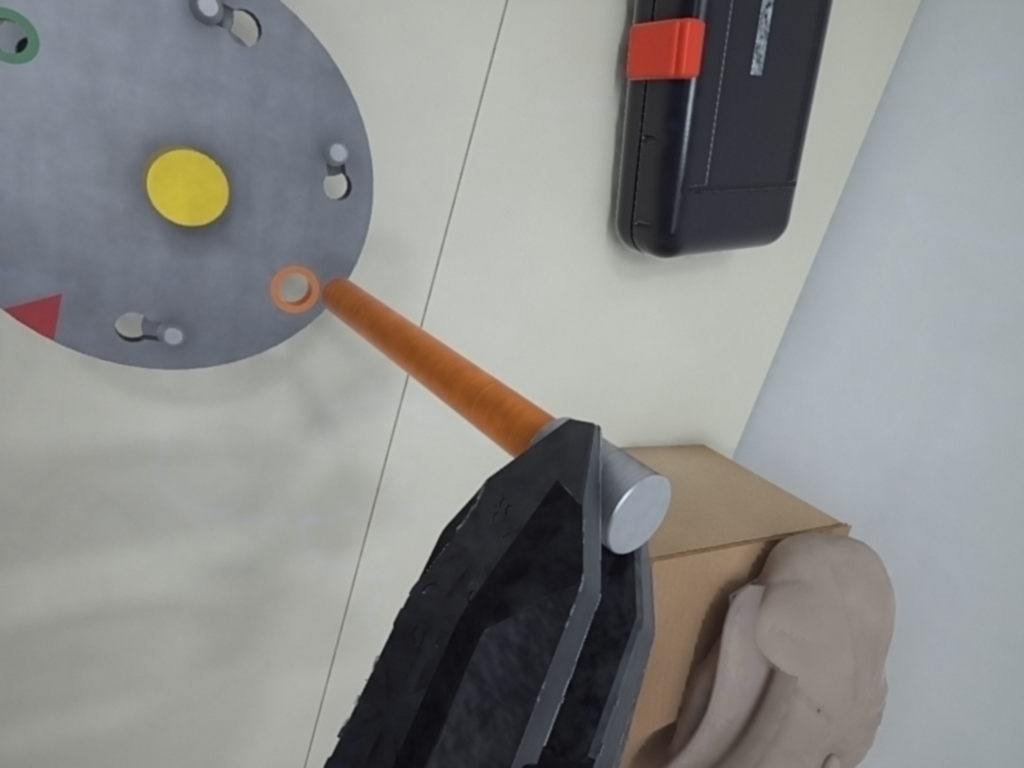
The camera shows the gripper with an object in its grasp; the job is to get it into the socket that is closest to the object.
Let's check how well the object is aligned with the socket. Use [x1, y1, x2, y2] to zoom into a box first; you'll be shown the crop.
[260, 180, 410, 330]
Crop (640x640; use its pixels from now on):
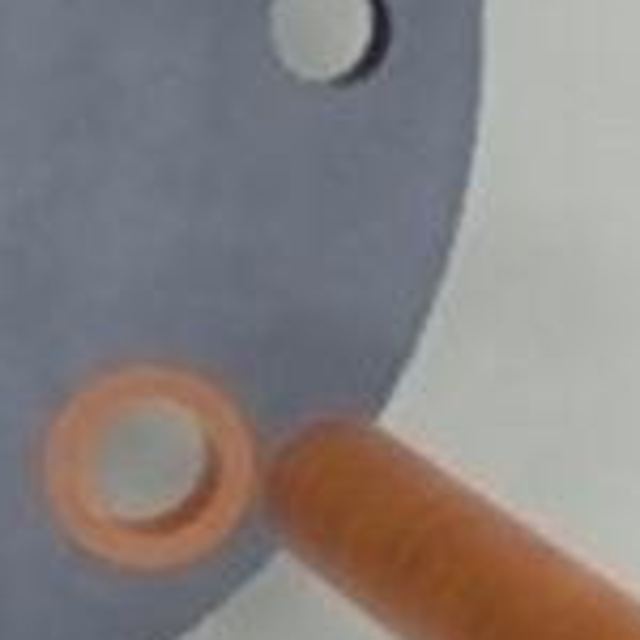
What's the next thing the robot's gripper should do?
Swing the object's rear end 5 degrees left and 4 degrees up in the image, pivoting on its leading end. Shift the object 3.6 mm left and 8.8 mm down in the image. Then push it straight in.
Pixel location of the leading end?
(319, 479)
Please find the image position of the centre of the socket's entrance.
(150, 468)
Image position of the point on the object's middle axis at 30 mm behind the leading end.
(492, 605)
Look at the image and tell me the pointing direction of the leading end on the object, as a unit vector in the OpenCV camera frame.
[-0.60, -0.39, 0.70]
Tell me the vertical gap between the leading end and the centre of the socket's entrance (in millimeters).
41.8 mm
